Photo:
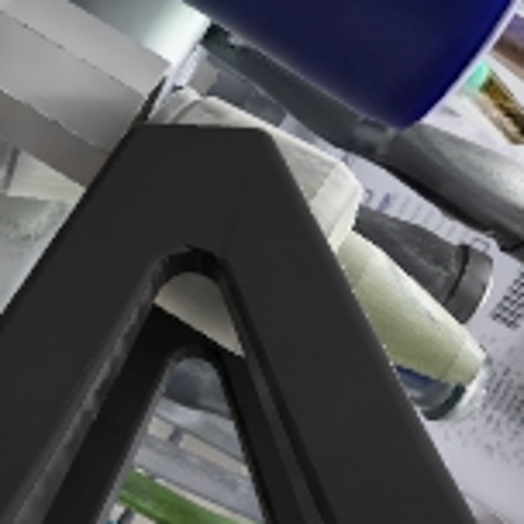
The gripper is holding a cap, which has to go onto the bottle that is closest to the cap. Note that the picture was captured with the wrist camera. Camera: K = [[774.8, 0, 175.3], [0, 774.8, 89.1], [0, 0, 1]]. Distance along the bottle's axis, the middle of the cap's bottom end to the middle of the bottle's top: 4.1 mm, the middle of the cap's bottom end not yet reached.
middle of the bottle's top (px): (135, 128)
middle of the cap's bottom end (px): (148, 176)
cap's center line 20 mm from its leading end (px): (305, 264)
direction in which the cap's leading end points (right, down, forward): [-0.85, -0.43, 0.31]
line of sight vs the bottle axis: 85°
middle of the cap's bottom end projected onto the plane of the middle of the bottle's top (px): (117, 158)
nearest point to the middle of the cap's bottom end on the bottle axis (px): (166, 146)
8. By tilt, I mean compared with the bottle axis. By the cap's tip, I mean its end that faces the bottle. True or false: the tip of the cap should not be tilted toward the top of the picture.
False
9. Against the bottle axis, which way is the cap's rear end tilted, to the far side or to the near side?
near side
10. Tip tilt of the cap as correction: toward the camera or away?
As correction, the tip should be tilted 15° toward the camera.
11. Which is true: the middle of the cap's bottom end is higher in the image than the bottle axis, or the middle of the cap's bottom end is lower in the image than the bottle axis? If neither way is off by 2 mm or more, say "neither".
lower
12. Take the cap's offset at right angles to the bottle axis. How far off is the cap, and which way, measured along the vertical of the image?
4.0 mm toward the bottom
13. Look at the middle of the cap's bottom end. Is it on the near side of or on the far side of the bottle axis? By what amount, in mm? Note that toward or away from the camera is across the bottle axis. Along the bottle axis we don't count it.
Hard to tell from this view: somewhere between 8.0 mm to the near side and 10.0 mm to the far side. I'd look again from closer, or from another side.
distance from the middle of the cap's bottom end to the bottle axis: 4.0 mm
